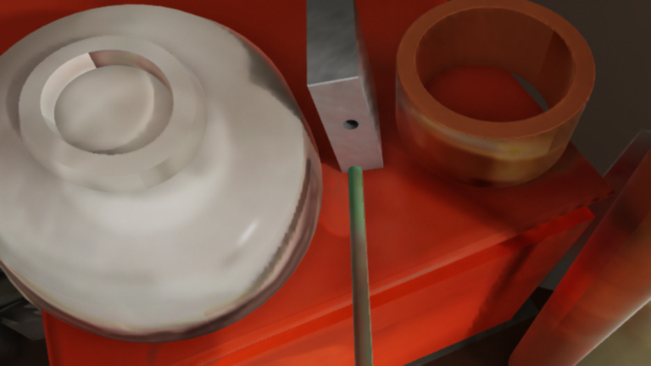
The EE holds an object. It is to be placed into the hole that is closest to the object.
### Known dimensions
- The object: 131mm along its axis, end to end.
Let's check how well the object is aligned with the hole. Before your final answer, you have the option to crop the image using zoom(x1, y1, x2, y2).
zoom(270, 90, 430, 250)
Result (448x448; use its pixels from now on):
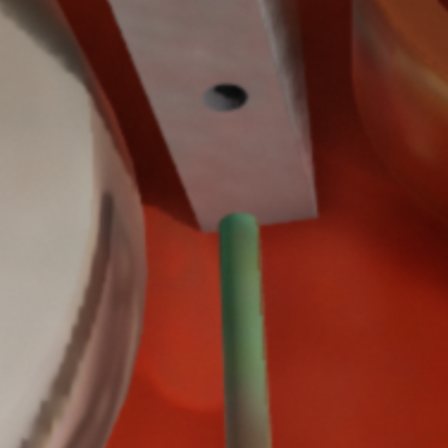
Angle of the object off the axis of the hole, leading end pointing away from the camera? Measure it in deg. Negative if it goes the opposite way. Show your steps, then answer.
If it were straight, the object would be seen about 58° from end-on
It's seen about 54° from end-on
Its tail end leans 58 - 54 = 4° towards the camera, so its leading end points away from the camera
Answer: 4
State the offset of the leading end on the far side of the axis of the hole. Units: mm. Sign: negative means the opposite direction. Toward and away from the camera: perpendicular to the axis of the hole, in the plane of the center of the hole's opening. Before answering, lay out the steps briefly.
Leading end at [238, 223], hole at [225, 97]
Gap along the axis ≈ 25.4 mm
Pushed straight in, it lands at [231, 98]
Its miss has a component of 1.4 px away from the camera
Scale that way ≈ 3.47 px/mm
Offset = 1.4 / 3.47 = 0.4 mm
Answer: 0.4
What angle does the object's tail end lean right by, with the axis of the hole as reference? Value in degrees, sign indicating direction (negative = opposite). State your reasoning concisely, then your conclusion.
Leading end at [238, 223]
30 mm back along its center line: [245, 382]
If it were straight, that would be at [247, 389]
The difference has a component of 1.8 px left
At about 6.57 px/mm, that's 1.8 / 6.57 = 0.3 mm
Its tail end leans asin(0.3 / 30) = 1° that way, so its leading end points right
Answer: -1
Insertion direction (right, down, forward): [-0.02, -0.86, 0.51]
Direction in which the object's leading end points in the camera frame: [-0.01, -0.82, 0.57]
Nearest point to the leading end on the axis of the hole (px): [232, 222]
